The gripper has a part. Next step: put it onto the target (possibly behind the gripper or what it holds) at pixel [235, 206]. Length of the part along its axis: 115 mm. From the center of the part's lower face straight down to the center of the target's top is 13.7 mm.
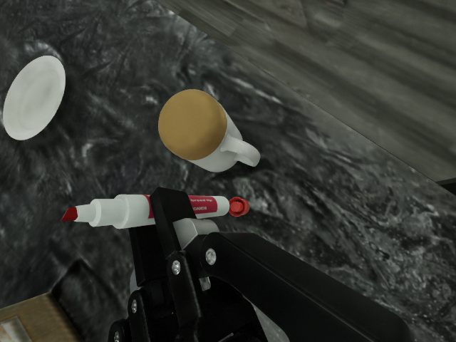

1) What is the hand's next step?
Tilt the part's back end 3 degrees up in the image and 14 degrees toward the camera, pivoting on its leading end. Move the part 8.4 mm toward the camera. Then slide it straight on.

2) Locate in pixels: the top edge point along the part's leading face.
[221, 196]

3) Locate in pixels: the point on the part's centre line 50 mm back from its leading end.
[181, 208]

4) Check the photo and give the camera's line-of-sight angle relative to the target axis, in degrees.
16 degrees

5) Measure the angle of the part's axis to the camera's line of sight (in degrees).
34 degrees

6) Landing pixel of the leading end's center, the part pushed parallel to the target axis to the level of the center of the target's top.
[226, 206]

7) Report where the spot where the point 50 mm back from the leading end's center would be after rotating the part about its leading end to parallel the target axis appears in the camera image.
[196, 205]
